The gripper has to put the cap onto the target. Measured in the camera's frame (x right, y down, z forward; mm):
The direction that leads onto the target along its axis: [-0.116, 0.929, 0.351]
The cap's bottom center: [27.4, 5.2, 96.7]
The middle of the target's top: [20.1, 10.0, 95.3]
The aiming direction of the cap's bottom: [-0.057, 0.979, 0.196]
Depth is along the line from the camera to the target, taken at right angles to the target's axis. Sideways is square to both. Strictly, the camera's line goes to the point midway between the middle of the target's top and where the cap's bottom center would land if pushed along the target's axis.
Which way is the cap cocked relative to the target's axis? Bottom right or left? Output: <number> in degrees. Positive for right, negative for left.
6
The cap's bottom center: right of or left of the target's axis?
right
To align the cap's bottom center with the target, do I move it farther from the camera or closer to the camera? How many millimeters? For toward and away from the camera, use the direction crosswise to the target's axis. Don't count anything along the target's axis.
closer, 4.9 mm
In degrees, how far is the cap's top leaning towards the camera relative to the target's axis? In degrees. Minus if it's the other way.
-8
